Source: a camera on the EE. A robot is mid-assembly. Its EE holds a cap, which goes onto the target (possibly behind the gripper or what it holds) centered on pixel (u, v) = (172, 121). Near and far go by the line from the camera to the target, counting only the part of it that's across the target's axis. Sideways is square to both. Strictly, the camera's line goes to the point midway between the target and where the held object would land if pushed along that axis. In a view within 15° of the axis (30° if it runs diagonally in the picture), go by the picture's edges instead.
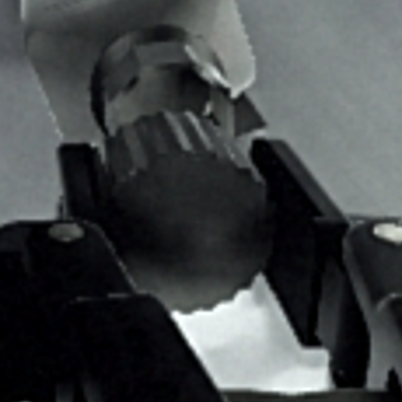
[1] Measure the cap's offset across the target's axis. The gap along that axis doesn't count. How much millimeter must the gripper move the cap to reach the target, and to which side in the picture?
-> 6.9 mm to the right
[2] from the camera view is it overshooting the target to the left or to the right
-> to the left
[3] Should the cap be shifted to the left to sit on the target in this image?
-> No
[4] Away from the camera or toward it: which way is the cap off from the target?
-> away
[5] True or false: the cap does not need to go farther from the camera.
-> True
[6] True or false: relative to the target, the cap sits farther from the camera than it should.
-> True
